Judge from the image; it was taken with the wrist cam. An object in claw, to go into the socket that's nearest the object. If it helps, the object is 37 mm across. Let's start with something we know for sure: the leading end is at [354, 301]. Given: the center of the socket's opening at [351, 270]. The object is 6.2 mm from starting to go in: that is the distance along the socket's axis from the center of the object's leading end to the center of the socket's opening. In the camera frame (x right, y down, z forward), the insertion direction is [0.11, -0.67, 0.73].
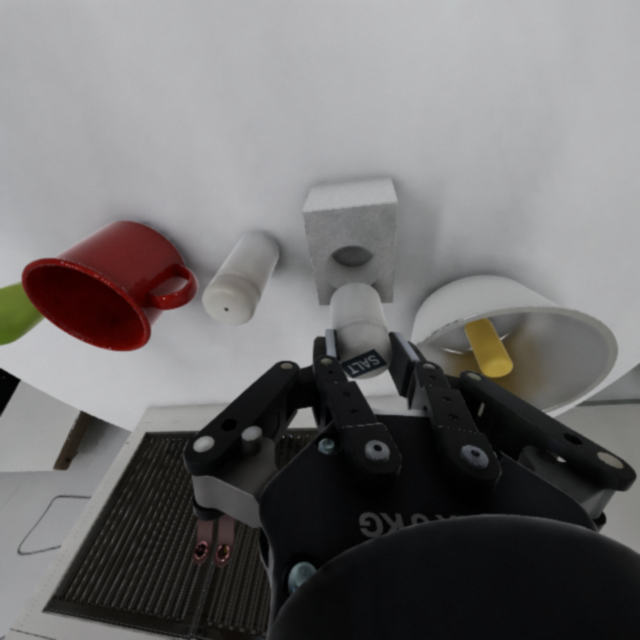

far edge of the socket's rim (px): [350, 292]
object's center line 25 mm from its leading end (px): [357, 323]
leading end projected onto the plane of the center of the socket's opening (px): [354, 296]
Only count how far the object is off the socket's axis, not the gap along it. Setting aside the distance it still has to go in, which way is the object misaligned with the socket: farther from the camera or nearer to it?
Farther
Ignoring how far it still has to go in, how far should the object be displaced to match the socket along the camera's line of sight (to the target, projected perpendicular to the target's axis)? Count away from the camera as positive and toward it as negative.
-23 mm
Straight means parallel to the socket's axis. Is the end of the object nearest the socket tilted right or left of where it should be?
left
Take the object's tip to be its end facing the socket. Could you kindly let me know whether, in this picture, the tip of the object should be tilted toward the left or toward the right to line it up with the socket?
The tip should be tilted toward the right.
